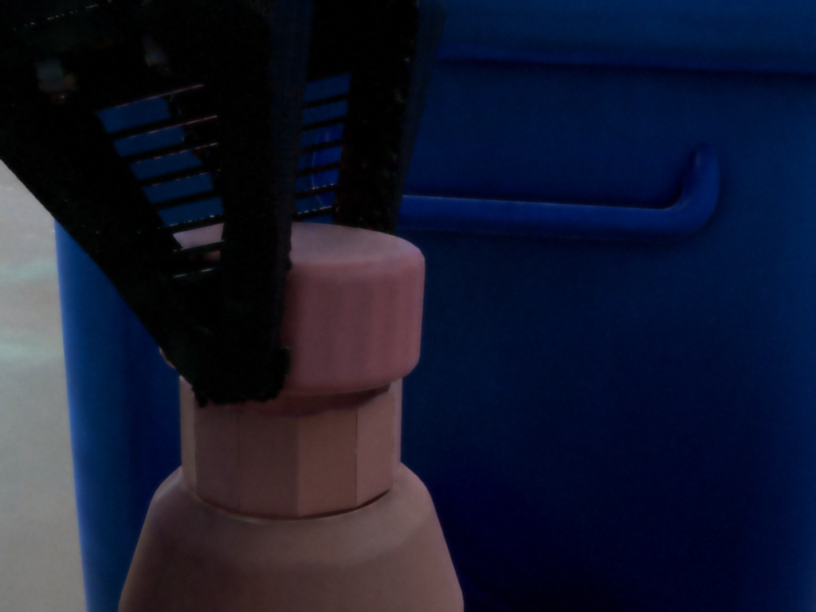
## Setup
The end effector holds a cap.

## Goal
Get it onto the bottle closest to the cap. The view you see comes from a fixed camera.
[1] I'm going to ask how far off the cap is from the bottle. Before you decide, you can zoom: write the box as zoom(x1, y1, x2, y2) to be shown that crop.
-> zoom(30, 50, 530, 550)
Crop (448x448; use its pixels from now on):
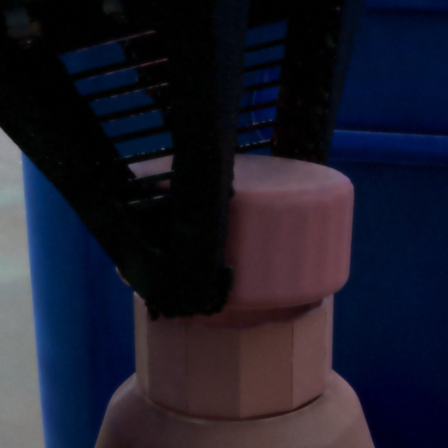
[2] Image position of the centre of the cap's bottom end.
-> (232, 279)
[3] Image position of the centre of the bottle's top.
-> (234, 290)
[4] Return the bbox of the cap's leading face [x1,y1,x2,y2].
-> [118, 253, 344, 311]
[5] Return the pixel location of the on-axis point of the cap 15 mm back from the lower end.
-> (235, 216)
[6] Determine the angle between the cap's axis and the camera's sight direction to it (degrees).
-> 75.4
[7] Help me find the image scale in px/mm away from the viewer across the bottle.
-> 1.5
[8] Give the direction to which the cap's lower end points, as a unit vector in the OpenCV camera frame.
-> [-0.06, 0.98, 0.21]
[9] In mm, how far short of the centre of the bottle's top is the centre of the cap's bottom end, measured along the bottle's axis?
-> 6 mm
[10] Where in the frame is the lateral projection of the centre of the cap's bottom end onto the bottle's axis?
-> (234, 265)
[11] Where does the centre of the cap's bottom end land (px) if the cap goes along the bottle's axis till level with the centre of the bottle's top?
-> (232, 305)
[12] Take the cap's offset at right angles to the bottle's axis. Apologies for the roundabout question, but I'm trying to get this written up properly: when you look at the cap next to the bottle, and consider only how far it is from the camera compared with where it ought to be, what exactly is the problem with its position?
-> It's too close to the camera
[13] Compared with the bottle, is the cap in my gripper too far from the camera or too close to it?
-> It's too close to the camera.
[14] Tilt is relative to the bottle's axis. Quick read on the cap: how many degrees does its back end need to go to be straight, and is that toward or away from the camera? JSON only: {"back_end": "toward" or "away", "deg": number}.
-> {"back_end": "toward", "deg": 5.9}
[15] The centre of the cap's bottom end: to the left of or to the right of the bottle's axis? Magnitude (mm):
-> 0 mm
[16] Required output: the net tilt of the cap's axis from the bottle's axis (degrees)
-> 6.5
